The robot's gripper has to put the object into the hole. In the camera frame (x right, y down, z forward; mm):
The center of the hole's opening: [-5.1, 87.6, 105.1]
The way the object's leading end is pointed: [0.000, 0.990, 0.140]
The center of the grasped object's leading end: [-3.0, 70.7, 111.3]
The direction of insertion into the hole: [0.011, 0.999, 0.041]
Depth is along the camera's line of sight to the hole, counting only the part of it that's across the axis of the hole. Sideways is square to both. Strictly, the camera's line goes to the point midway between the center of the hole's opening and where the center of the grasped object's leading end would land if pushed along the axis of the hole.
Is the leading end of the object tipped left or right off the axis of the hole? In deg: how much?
Left, 0.4°
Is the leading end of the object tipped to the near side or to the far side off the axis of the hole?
Far side
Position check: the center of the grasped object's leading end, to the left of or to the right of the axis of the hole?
Right
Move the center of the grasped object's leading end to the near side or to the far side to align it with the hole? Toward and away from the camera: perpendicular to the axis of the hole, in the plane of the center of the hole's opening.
Near side
